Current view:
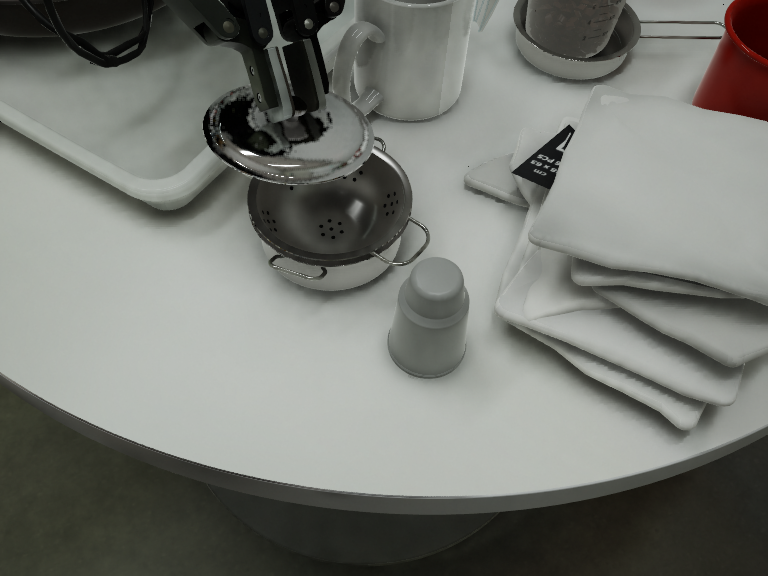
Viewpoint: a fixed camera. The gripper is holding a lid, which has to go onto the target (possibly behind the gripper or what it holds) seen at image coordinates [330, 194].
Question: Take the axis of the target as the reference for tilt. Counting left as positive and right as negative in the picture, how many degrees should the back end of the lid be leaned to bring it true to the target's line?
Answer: 7.6°
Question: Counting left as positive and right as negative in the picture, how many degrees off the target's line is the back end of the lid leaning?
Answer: -7.6°
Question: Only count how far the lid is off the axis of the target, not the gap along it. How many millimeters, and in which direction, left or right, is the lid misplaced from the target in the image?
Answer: 21.4 mm, left
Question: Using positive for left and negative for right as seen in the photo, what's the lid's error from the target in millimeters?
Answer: +21.4 mm
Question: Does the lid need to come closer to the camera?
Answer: Yes.
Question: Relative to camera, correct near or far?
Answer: Near
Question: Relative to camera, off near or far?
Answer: Far
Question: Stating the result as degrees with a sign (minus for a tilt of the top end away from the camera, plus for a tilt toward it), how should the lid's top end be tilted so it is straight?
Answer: +8.1°
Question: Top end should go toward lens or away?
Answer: toward
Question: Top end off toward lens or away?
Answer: away
